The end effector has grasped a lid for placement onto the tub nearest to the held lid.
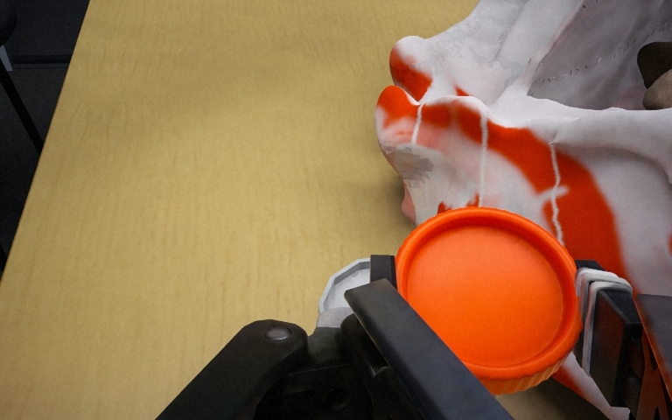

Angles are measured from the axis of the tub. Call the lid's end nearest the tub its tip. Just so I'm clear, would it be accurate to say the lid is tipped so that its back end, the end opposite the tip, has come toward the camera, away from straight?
Yes
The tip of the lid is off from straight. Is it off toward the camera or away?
away
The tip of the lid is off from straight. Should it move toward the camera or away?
toward
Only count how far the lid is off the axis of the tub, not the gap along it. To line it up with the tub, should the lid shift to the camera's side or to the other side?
the other side
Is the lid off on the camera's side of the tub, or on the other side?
the camera's side
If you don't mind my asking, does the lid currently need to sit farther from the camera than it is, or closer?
farther
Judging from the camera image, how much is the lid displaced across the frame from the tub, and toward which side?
24.1 mm toward the right
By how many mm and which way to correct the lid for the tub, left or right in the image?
24.1 mm left
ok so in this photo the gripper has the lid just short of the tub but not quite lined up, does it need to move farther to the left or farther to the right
farther to the left
